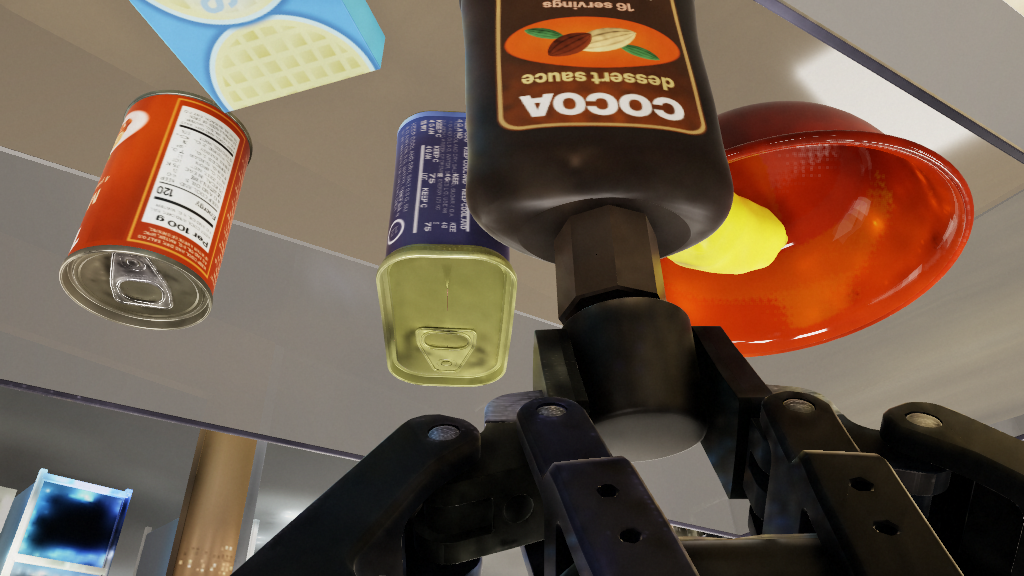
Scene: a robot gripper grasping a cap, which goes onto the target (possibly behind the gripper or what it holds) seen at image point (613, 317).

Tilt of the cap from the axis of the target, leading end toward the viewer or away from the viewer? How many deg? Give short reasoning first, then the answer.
Leading end at [624, 331]
20 mm back along its center line: [634, 411]
If it were straight, that would be at [633, 410]
The difference has a component of 1.3 px away from the viewer
At about 2.0 px/mm, that's 1.3 / 2.0 = 0.6 mm
Its tail end leans asin(0.6 / 20) = 2° that way, so its leading end points toward the viewer
=> 2 degrees toward

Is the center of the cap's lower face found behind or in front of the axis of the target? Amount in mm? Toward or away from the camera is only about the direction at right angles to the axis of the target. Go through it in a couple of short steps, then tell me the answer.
Leading end at [624, 331], target at [613, 317]
Gap along the axis ≈ 2.6 mm
Pushed straight on, it lands at [622, 321]
Its miss has a component of 5.5 px away from the viewer
Scale that way ≈ 2.29 px/mm
Offset = 5.5 / 2.29 = 2.4 mm
=> 2.4 mm behind

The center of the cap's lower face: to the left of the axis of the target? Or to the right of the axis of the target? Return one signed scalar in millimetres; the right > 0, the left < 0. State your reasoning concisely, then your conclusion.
Leading end at [624, 331], target at [613, 317]
Gap along the axis ≈ 2.6 mm
Pushed straight on, it lands at [622, 321]
Its miss has a component of 8.8 px to the right
Scale that way ≈ 4.36 px/mm
Offset = 8.8 / 4.36 = 2.0 mm
=> 2.0

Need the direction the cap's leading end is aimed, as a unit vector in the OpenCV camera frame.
[-0.03, -0.84, 0.55]

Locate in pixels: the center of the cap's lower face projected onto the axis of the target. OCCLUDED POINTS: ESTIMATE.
[614, 326]
